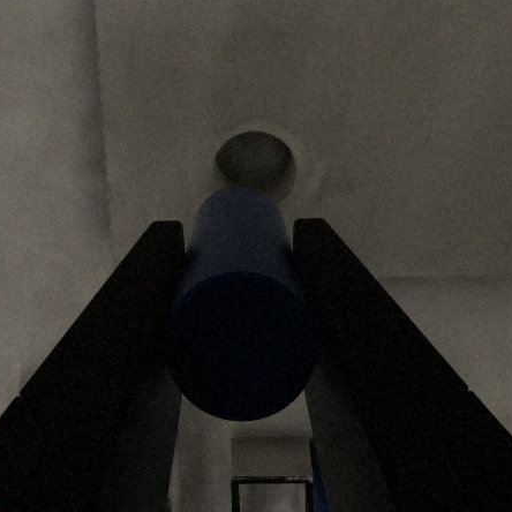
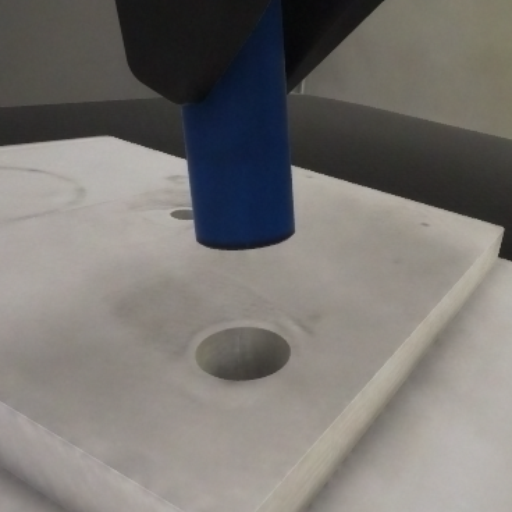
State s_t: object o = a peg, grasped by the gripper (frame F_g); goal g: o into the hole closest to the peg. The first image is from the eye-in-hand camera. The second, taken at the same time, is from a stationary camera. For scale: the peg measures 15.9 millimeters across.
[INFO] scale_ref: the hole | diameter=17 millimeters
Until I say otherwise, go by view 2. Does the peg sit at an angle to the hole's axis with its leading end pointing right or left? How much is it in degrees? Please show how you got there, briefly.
Leading end at [247, 236]
20 mm back along its center line: [236, 115]
If it were straight, that would be at [254, 118]
The difference has a component of 19.0 px left
At about 6.73 px/mm, that's 19.0 / 6.73 = 2.8 mm
Its tail end leans asin(2.8 / 20) = 8° that way, so its leading end points right
=> 8° right
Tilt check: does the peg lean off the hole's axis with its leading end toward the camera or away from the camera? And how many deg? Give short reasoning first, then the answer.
If it were straight, the peg would be seen about 67° from end-on
It's seen about 74° from end-on
Its tail end leans 74 - 67 = 7° away from the camera, so its leading end points toward the camera
=> 7° toward
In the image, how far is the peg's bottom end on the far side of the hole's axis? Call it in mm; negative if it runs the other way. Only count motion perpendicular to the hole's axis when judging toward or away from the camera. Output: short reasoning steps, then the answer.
View 2: leading end at [247, 236], hole at [244, 350]
View 1: leading end at [239, 231], hole at [254, 171]
Let g be the gap along the axis, d the offset away from view 2's camera, and s the offset to the right in view 2
s ≈ -0.8 mm
In view 2 it looks 18.7 mm out along the axis: 0.82 g + 0.57 d = 18.7
In view 1 it looks -3.3 mm across the axis (right is positive): 0.81 d + 0.59 s = -3.3
Solving: g = 25.2 mm, d = -3.5 mm
=> -3.5
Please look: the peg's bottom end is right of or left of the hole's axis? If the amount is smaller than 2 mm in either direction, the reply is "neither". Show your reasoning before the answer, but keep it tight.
Leading end at [247, 236], hole at [244, 350]
Gap along the axis ≈ 25.3 mm
Pushed straight in, it lands at [238, 362]
Its miss has a component of 4.6 px left
Scale that way ≈ 5.59 px/mm
Offset = 4.6 / 5.59 = 0.8 mm
=> neither
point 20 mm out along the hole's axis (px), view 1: [257, 210]
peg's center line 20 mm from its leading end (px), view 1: [239, 265]
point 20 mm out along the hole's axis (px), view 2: [250, 256]
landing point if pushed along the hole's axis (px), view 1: [238, 179]
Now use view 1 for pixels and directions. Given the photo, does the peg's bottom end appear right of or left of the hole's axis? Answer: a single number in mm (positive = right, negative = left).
-3.3
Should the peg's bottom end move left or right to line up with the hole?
right
